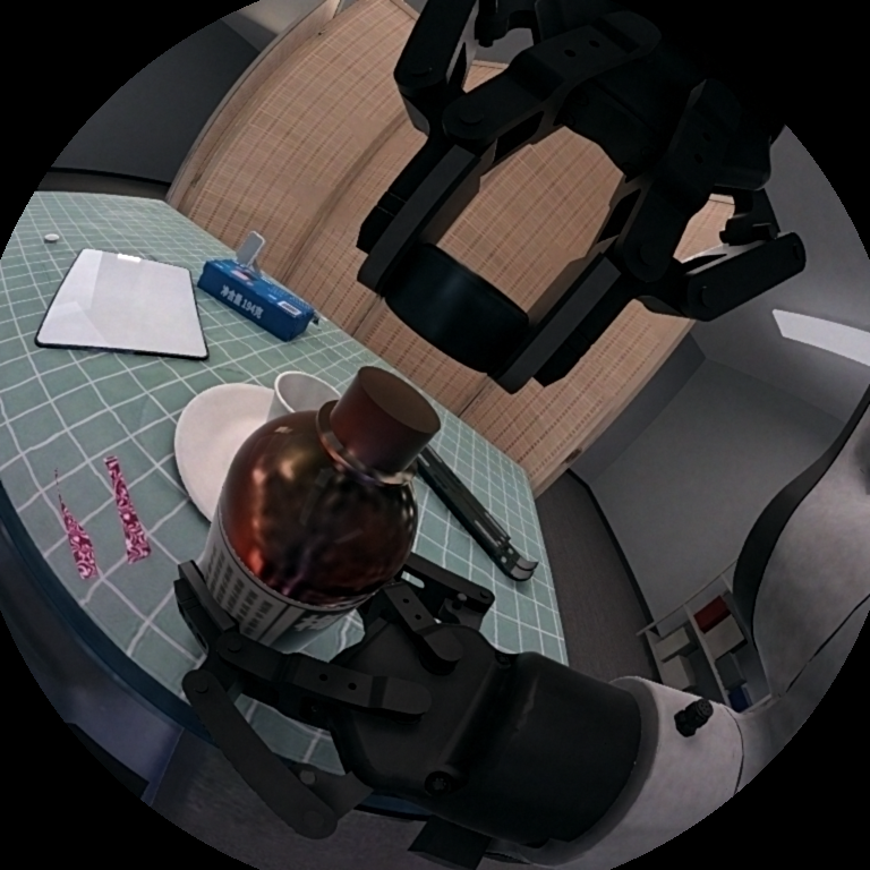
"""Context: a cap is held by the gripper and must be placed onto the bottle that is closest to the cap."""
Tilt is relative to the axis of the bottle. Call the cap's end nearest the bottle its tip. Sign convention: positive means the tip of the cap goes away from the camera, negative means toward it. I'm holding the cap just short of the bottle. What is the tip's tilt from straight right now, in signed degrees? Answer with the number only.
3
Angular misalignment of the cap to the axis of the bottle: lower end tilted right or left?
Right
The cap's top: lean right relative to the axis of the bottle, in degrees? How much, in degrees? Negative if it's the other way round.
-2
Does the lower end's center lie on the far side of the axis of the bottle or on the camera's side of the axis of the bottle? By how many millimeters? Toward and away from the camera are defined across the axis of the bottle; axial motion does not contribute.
Far side, 2 mm
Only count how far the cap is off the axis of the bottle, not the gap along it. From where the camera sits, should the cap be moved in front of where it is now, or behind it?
in front
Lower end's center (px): (438,332)
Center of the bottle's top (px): (401,397)
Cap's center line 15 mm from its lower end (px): (476,282)
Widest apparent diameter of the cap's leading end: 129 px
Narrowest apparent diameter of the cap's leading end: 25 px
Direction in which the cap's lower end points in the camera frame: [-0.58, 0.69, 0.43]
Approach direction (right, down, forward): [-0.61, 0.70, 0.38]
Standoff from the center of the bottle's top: 18 mm
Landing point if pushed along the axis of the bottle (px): (395,388)
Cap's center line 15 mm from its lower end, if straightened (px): (477,283)
